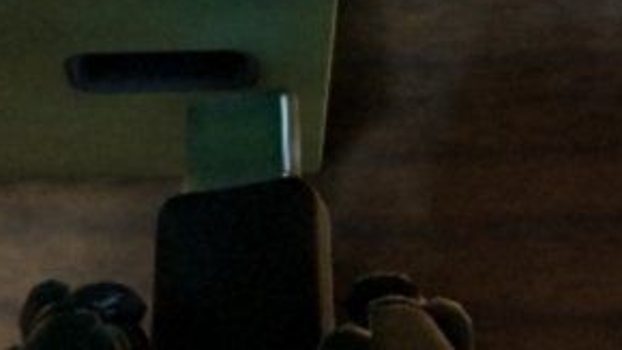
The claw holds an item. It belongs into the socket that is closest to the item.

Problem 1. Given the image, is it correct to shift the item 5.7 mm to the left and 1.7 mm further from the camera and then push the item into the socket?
No. Swing the item's tail end 10 degrees further from the camera, pivoting on its leading end. Roll it 17 degrees clockwise, as seen from its tail end. Then make that move, and guide it straight in.

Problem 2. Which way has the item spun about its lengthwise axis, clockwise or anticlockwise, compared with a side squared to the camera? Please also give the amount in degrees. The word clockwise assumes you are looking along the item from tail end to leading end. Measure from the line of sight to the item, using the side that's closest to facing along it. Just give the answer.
18 degrees anticlockwise
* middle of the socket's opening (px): (162, 72)
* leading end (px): (241, 96)
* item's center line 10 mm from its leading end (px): (241, 231)
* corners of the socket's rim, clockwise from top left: (68, 54), (250, 50), (251, 88), (80, 92)
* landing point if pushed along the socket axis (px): (241, 63)
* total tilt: 10 degrees
